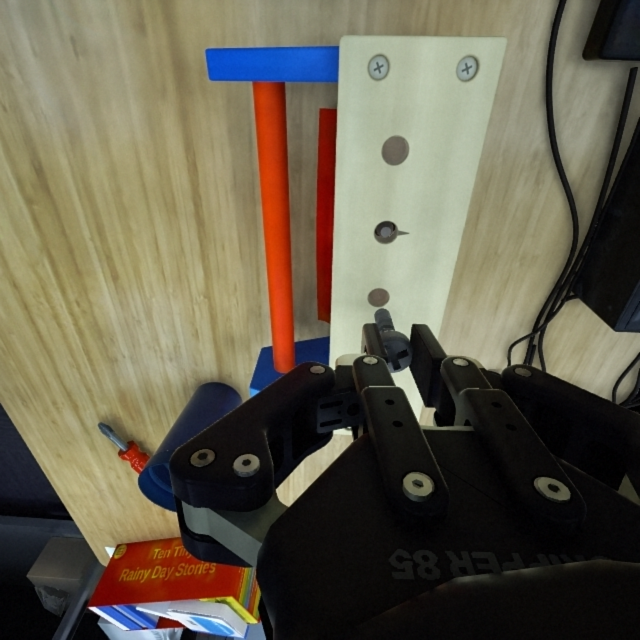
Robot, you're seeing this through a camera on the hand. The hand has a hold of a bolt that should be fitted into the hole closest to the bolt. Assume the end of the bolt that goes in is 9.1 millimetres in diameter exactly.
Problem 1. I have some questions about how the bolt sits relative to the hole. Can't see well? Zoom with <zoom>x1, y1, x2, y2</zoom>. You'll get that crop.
<zoom>320, 250, 420, 350</zoom>
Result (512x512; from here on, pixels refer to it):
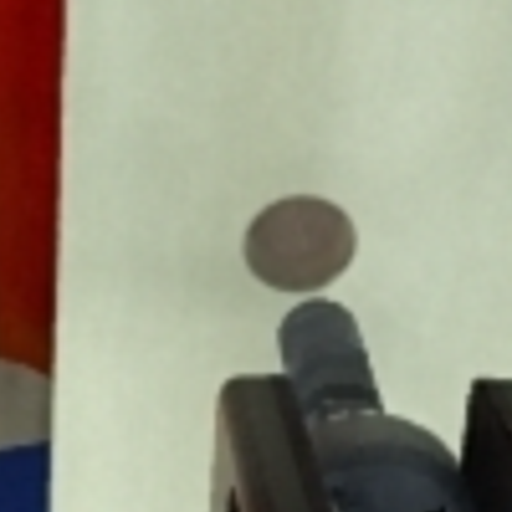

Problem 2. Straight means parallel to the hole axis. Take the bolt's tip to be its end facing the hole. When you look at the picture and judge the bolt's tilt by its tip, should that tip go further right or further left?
The tip should go further right.

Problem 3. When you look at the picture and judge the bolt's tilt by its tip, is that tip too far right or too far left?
The tip is too far left.

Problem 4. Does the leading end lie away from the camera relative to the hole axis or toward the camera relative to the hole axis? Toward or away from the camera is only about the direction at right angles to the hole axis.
away

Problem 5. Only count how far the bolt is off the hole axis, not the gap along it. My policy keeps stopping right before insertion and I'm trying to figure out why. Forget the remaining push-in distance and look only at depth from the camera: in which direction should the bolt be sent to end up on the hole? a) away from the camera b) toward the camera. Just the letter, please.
b

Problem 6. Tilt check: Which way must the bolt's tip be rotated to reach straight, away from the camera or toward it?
The tip must be rotated 7° toward the camera.

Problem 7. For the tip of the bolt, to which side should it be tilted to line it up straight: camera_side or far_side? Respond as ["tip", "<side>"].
["tip", "camera_side"]
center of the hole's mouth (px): (300, 245)
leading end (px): (314, 319)
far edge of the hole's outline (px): (307, 289)
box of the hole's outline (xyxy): [247, 198, 352, 290]
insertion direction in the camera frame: [0.05, -0.55, 0.84]
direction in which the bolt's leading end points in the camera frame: [0.05, -0.43, 0.90]
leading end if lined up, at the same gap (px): (306, 286)
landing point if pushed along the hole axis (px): (307, 277)
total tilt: 8 degrees
